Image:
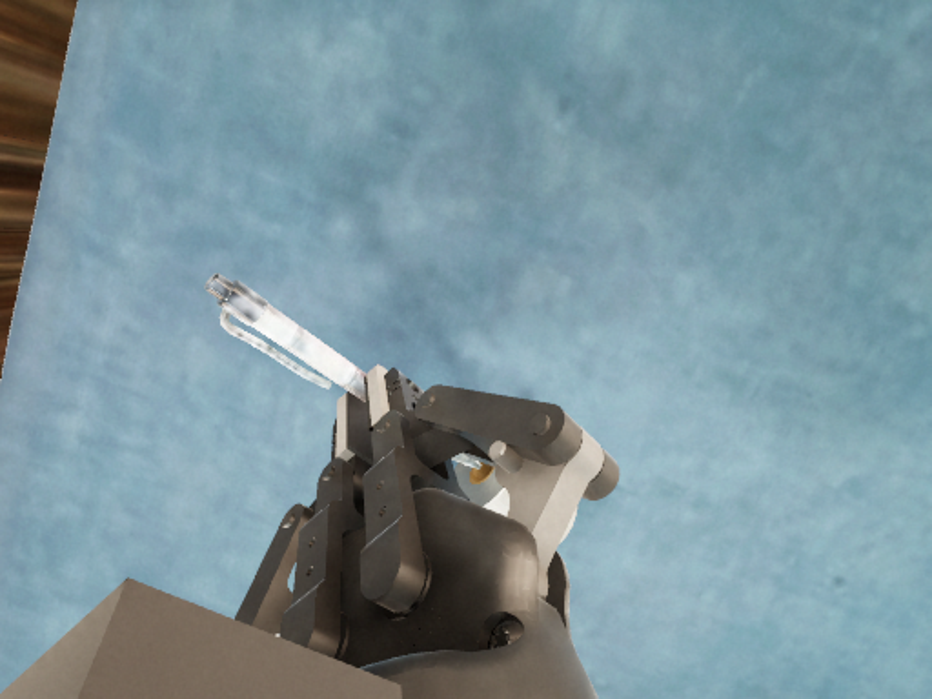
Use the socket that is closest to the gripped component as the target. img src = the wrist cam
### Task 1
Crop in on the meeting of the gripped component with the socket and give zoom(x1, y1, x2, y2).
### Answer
zoom(390, 370, 580, 560)
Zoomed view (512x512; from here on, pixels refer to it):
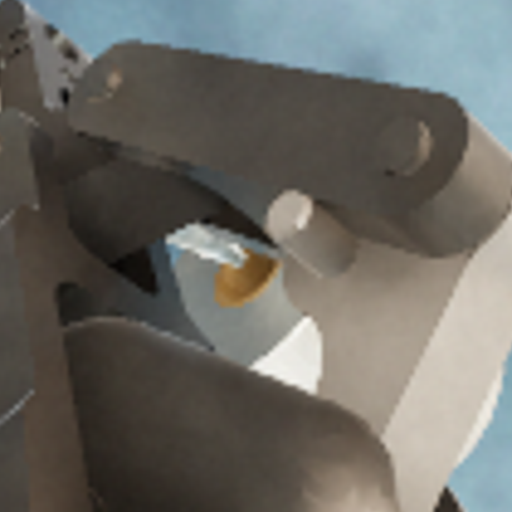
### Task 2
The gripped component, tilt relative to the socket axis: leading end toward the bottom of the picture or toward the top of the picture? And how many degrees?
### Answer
4° up
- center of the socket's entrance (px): (249, 266)
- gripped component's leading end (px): (239, 260)
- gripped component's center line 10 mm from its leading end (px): (205, 235)
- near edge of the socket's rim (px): (266, 280)
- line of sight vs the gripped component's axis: 47°
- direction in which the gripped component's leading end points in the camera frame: [0.62, 0.55, 0.56]
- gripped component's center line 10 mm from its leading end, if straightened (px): (202, 228)
